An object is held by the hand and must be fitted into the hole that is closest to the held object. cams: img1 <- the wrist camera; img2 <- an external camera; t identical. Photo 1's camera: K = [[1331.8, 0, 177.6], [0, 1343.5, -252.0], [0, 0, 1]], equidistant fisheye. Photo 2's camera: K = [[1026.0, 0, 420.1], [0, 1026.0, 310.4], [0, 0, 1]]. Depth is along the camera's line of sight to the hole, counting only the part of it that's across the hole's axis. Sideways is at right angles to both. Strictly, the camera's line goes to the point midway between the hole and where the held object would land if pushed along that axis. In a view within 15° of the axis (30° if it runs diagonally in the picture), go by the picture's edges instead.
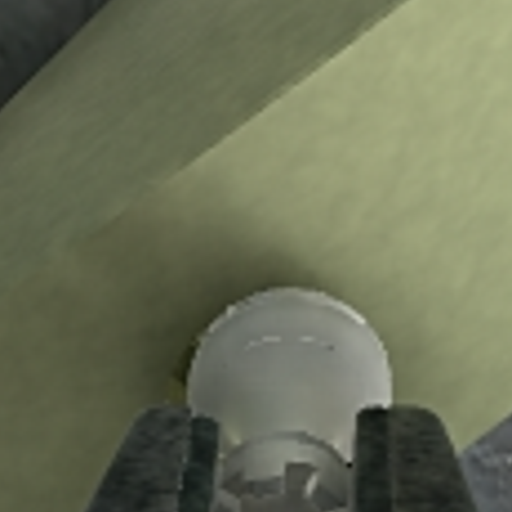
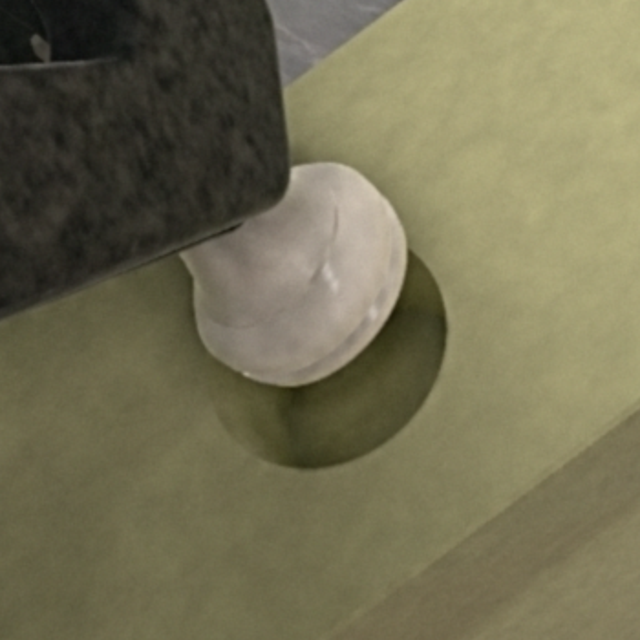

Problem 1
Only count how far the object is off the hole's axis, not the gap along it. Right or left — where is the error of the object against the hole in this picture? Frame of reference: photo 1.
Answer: Right
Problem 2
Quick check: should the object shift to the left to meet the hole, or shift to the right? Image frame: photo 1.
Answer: It should shift to the left.
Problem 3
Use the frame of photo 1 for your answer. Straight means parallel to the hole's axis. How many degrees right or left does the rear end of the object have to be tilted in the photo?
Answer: 12° right.
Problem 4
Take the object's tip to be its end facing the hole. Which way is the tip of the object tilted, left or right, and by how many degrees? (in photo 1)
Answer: Right, 12 degrees
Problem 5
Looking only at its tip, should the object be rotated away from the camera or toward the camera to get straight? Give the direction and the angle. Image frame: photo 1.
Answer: Toward the camera, 11°
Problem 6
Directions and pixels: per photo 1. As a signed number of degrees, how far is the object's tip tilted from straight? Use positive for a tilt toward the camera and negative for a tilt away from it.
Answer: -11°
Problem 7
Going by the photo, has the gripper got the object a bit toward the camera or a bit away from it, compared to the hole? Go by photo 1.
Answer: A bit toward the camera, 3.2 mm.
